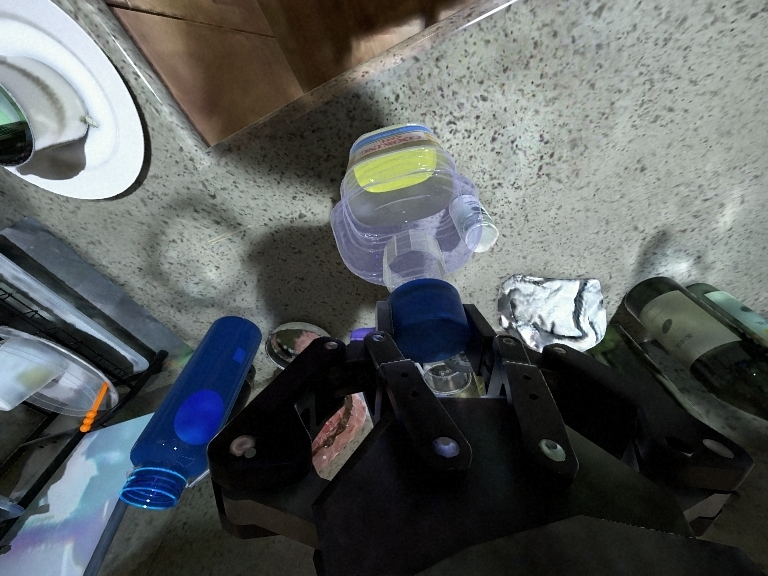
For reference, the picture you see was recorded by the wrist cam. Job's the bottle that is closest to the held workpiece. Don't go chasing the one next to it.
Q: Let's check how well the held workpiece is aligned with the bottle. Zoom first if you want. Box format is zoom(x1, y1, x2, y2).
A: zoom(340, 210, 510, 380)
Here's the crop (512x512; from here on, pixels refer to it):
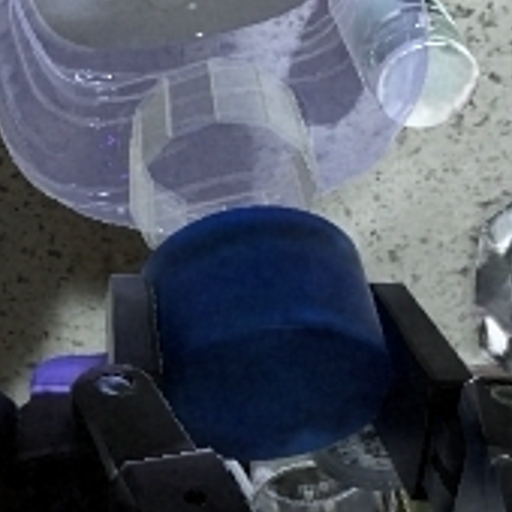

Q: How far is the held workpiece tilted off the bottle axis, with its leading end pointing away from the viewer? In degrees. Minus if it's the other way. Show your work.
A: If it were straight, the held workpiece would be seen about 40° from end-on
It's seen about 51° from end-on
Its back end leans 51 - 40 = 11° away from the viewer, so its leading end points toward the viewer
=> -11

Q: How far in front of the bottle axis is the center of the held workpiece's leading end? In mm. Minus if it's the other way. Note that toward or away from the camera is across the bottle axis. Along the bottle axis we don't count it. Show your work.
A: Leading end at [248, 279], bottle at [225, 199]
Gap along the axis ≈ 9.0 mm
Pushed straight on, it lands at [243, 250]
Its miss has a component of 53.4 px away from the viewer
Scale that way ≈ 4.2 px/mm
Offset = 53.4 / 4.2 = 12.7 mm
=> -12.7

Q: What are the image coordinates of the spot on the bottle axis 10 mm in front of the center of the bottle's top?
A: [229, 231]

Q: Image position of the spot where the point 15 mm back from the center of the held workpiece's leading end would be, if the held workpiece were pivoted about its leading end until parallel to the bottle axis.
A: [257, 334]

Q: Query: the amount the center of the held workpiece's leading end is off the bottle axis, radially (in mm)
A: 12.9 mm
